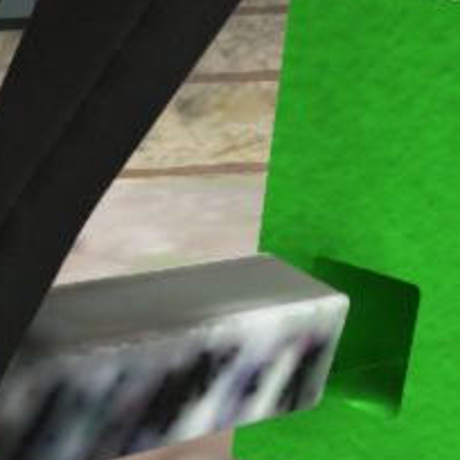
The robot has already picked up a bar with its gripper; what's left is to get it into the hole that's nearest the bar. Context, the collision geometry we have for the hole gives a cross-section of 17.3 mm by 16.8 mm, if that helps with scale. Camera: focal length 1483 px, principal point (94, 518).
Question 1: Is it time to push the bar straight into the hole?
No. Twist the bar 9° counterclockwise, as seen from its rear end. Shift the bar 2.6 mm down in the image and 5.2 mm closer to the camera. Then push it straight in.

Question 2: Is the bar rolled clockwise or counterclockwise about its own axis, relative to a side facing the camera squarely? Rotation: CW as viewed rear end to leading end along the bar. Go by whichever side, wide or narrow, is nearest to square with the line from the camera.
clockwise

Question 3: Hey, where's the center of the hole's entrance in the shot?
(355, 337)

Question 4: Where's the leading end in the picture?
(296, 328)

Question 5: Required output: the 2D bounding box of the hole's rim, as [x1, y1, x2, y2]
[295, 253, 422, 423]

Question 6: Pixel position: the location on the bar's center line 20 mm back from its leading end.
(183, 353)

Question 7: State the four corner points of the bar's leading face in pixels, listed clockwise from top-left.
(268, 248), (357, 296), (323, 409), (240, 357)

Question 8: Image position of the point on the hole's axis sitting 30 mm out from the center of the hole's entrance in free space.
(186, 373)

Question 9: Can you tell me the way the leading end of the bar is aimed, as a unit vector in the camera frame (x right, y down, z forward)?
[0.74, -0.22, 0.63]

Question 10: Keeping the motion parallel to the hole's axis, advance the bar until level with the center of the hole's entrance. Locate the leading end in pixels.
(320, 323)

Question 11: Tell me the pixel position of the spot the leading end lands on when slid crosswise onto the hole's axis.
(331, 342)

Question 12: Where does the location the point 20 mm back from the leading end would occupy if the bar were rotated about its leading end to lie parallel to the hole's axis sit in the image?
(183, 350)
